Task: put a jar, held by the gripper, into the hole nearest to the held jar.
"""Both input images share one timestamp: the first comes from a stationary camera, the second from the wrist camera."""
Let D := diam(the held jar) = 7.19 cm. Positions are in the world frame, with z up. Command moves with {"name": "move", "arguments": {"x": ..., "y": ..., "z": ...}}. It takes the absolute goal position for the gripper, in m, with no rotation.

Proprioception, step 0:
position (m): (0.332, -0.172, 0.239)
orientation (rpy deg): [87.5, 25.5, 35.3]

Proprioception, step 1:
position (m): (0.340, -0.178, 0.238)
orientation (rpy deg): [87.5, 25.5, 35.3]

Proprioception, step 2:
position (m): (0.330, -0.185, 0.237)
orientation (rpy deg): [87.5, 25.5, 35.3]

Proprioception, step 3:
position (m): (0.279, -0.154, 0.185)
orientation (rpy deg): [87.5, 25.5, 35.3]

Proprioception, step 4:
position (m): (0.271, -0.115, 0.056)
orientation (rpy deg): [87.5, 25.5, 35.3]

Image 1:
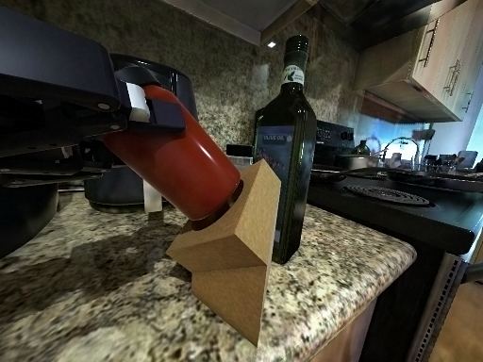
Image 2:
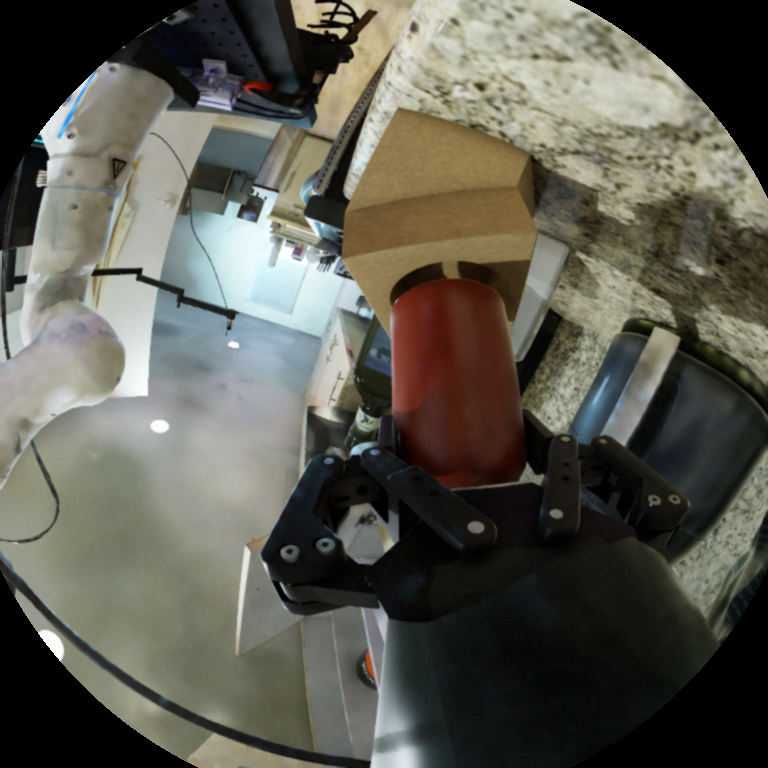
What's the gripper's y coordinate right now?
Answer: -0.115
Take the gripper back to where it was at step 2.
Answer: {"name": "move", "arguments": {"x": 0.330, "y": -0.185, "z": 0.237}}
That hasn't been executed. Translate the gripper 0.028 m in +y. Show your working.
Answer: Now at (0.271, -0.115, 0.056)
Move by (0.000, 0.028, 0.000)
x: 0.271 + 0.000 = 0.271
y: -0.115 + 0.028 = -0.087
z: 0.056 + 0.000 = 0.056
So: {"name": "move", "arguments": {"x": 0.271, "y": -0.087, "z": 0.056}}
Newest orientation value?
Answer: [87.5, 25.5, 35.3]
